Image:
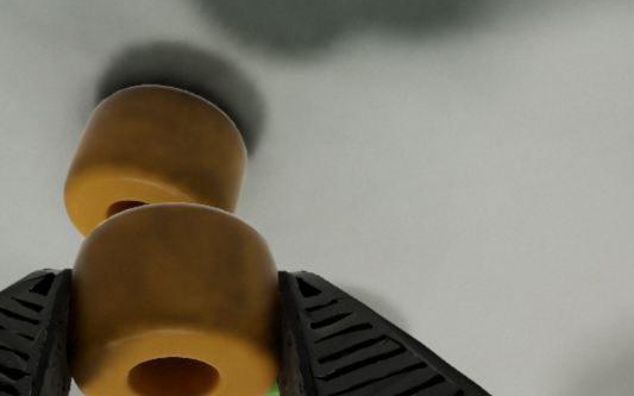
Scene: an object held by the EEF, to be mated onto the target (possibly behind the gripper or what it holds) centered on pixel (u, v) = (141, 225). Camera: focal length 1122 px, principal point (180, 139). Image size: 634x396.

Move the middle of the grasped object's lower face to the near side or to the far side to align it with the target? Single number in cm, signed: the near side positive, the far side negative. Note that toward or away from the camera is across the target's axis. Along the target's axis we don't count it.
-1.8
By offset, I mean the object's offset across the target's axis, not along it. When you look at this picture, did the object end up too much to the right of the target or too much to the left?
right
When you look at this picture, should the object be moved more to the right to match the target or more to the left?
left
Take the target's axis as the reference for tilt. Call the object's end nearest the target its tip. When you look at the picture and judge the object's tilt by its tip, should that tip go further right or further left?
The tip should go further right.
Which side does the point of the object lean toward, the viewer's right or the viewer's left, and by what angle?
The viewer's left, 13°
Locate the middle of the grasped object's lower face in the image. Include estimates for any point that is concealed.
(175, 254)
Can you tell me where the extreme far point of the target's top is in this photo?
(129, 266)
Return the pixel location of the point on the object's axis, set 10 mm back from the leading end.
(174, 318)
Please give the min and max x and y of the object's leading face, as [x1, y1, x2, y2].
[78, 196, 271, 305]
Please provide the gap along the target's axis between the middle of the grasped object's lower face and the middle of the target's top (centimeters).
1.5
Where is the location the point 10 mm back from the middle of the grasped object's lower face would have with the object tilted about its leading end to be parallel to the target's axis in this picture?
(157, 316)
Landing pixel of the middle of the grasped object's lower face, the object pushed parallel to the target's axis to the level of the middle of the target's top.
(200, 169)
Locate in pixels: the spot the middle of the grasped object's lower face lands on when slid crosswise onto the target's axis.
(114, 305)
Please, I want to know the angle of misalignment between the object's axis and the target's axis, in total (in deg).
13
